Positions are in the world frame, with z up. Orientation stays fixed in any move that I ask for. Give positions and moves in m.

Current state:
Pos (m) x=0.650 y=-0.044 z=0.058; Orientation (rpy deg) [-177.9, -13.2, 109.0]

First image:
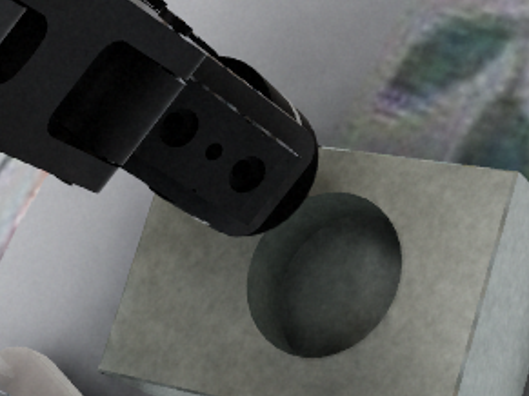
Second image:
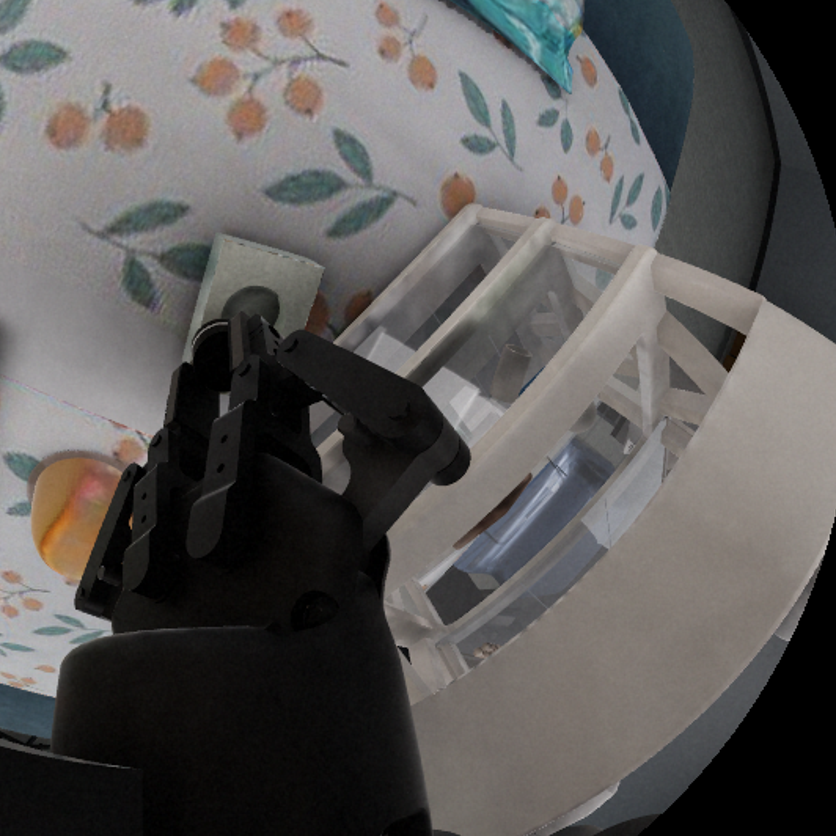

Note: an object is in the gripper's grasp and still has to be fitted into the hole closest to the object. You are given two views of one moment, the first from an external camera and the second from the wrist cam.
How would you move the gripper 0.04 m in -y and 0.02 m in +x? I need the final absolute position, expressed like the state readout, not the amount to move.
x=0.670 y=-0.084 z=0.058
